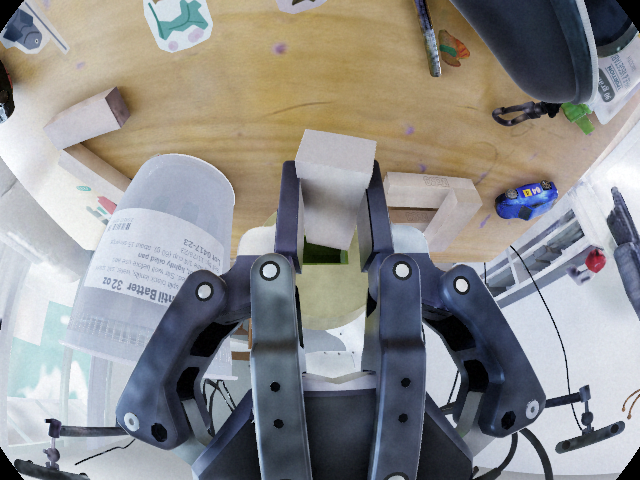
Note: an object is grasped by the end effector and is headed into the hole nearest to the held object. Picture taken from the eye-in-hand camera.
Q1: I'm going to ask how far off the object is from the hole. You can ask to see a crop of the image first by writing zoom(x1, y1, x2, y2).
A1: zoom(220, 50, 470, 300)
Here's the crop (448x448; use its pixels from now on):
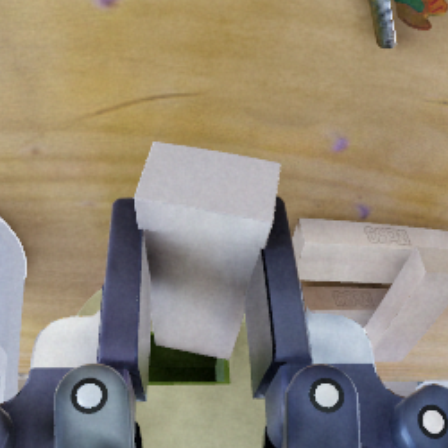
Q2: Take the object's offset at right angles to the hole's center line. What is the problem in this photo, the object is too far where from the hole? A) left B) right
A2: B
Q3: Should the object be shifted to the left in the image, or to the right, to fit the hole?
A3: It should be shifted to the left.
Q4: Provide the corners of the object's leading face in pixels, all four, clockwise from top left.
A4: (165, 305), (237, 319), (230, 360), (155, 345)
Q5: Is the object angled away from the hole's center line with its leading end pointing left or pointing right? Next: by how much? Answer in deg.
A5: 1° right
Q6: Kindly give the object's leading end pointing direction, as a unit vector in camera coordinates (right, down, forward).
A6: [0.00, 0.34, 0.94]
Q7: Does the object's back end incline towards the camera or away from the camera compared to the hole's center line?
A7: towards
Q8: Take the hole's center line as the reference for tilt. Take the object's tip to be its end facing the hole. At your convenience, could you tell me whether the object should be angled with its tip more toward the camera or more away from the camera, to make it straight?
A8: Toward
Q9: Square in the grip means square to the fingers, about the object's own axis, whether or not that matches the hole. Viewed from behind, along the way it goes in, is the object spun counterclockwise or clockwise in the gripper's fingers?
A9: clockwise
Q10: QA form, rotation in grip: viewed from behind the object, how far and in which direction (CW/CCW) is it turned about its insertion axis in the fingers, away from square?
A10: 13° CW
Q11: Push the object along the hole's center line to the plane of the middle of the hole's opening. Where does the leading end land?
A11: (194, 358)
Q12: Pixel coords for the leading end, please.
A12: (197, 332)
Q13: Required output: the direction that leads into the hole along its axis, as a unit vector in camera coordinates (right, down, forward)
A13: [-0.02, 0.51, 0.86]
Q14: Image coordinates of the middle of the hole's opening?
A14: (182, 357)
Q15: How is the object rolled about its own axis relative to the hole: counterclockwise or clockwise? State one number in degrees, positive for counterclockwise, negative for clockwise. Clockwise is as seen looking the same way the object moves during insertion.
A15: -13
